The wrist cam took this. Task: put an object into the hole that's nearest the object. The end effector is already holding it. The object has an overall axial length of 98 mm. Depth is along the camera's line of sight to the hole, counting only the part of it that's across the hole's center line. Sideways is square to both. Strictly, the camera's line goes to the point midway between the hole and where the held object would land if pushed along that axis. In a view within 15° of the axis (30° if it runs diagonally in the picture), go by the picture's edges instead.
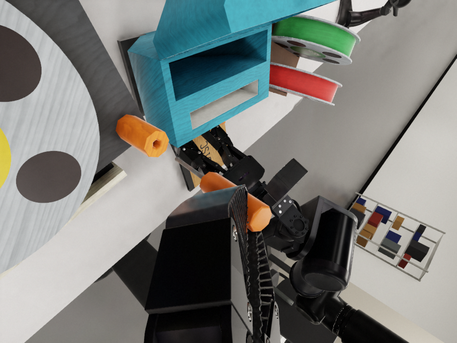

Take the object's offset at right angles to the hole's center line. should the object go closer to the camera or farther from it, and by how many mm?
closer to the camera, 2.6 mm
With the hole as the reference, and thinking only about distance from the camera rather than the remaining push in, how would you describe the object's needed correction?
Closer to the camera
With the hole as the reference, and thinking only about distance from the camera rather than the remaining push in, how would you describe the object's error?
Further from the camera than the target
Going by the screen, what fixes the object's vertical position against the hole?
Bring it higher
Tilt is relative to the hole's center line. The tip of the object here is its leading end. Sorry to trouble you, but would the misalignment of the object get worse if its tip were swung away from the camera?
Yes
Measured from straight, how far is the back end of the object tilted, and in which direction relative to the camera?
14.6°, toward the camera
